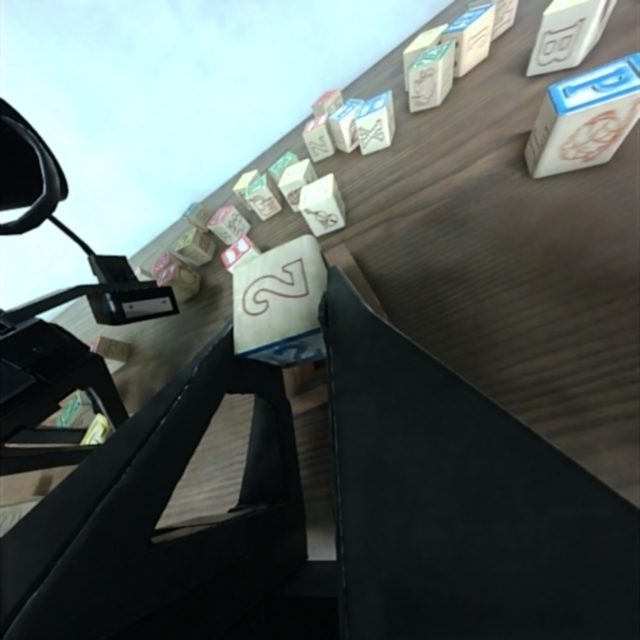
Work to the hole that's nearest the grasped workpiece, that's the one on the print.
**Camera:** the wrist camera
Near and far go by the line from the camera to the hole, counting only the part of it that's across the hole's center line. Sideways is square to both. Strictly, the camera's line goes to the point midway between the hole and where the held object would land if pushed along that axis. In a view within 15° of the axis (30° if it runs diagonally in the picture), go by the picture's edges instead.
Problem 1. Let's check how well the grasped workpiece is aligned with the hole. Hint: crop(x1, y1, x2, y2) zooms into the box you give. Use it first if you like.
crop(180, 260, 400, 480)
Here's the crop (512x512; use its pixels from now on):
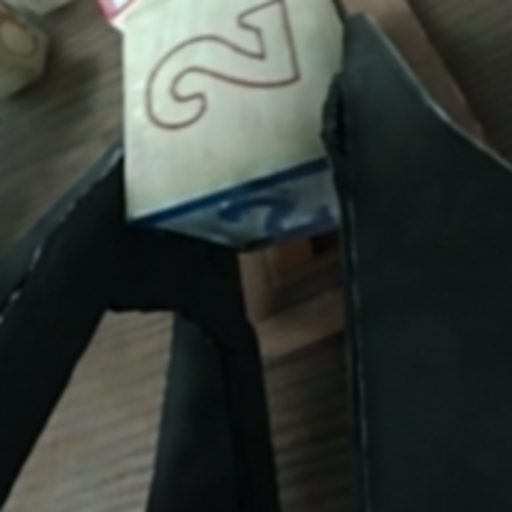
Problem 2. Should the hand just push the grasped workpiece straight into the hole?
Not yet. Tilt the grasped workpiece's tail end 9 degrees away from the camera, pivoting on its leading end. Turn it 8 degrees counterclockwise, as seen from its tail end. Move the grasped workpiece 4.1 mm away from the camera. Then guide it straight in.
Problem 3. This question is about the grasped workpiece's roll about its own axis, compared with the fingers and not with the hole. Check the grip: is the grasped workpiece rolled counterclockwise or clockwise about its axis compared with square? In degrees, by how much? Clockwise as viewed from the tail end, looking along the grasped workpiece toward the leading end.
0 degrees
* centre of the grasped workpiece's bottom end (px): x=307, y=151
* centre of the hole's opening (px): x=329, y=169
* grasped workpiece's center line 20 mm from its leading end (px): x=255, y=105
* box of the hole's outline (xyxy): [253, 79, 427, 270]
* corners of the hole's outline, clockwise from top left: x=253, y=143, x=370, y=79, x=427, y=203, x=282, y=270
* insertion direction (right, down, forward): [0.43, 0.42, 0.80]
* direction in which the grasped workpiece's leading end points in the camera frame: [0.33, 0.34, 0.88]
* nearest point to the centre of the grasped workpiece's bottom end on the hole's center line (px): x=294, y=139
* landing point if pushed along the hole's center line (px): x=341, y=181
